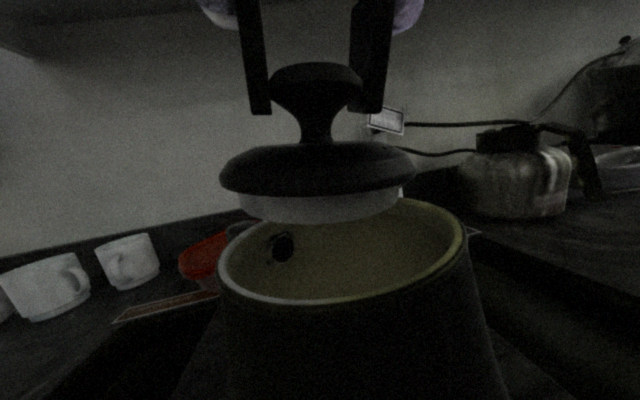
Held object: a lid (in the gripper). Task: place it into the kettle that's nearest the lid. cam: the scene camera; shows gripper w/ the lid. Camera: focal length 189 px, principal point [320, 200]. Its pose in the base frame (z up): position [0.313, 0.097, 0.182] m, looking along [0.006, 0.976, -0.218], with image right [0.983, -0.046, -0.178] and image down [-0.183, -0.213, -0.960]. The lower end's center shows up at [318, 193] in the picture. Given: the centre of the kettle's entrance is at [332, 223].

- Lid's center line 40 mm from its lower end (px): [314, 98]
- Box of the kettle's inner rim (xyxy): [225, 197, 453, 298]
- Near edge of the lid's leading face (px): [321, 224]
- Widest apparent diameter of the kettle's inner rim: 231 px
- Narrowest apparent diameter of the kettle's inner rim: 93 px
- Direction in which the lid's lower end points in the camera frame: [0.04, 0.95, 0.31]
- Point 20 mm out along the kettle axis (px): [323, 171]
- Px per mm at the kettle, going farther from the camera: 0.9
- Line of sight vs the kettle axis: 70°
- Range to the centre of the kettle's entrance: 7.2 cm
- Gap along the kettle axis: 0.91 cm
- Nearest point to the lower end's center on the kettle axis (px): [328, 201]
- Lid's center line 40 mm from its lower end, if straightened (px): [302, 101]
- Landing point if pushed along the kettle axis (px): [322, 211]
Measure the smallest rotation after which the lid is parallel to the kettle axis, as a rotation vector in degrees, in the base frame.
[-5, -7, 0]
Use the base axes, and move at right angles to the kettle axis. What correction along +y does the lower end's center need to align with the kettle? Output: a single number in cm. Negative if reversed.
-1.92
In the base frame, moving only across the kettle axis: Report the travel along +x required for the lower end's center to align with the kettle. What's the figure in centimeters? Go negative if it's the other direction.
0.27
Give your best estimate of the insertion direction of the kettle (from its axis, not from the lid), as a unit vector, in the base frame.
[0.00, 0.00, -1.00]
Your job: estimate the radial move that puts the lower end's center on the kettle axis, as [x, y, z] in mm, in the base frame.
[2.7, -19.2, 0.0]
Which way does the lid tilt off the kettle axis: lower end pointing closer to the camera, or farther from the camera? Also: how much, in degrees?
Farther, 5°
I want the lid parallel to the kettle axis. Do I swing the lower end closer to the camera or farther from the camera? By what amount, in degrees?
Closer, 5°
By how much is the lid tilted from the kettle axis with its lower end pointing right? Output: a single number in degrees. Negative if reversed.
-8
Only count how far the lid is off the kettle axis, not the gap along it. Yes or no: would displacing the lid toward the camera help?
Yes
